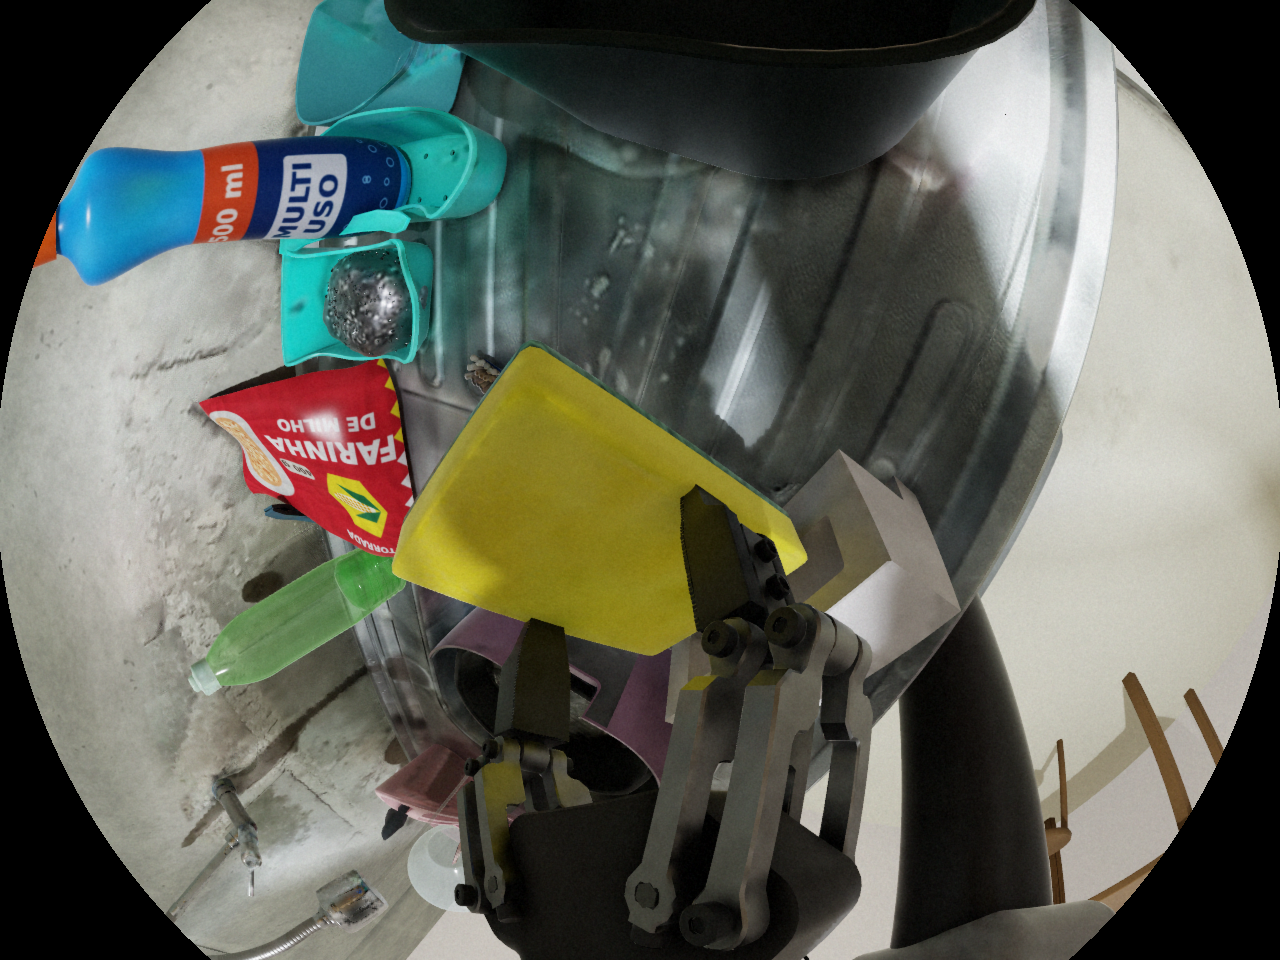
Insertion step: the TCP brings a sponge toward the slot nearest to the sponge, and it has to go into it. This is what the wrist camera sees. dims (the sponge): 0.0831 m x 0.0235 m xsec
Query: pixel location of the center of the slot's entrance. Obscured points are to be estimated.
(754, 609)
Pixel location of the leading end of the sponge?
(718, 591)
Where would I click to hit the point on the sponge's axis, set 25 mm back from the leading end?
(676, 574)
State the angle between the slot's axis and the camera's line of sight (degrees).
58
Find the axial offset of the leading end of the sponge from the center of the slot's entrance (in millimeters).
11
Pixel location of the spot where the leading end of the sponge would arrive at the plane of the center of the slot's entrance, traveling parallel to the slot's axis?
(738, 601)
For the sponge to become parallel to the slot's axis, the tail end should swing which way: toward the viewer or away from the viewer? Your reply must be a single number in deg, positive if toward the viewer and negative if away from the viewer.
-21
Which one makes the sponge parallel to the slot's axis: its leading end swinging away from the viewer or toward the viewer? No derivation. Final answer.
Toward
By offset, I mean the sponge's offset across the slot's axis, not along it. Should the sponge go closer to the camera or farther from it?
Closer
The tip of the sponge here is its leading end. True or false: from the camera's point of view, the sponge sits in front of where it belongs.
False
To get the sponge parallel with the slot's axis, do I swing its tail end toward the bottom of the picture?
No
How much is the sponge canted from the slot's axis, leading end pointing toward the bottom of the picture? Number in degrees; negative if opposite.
-3
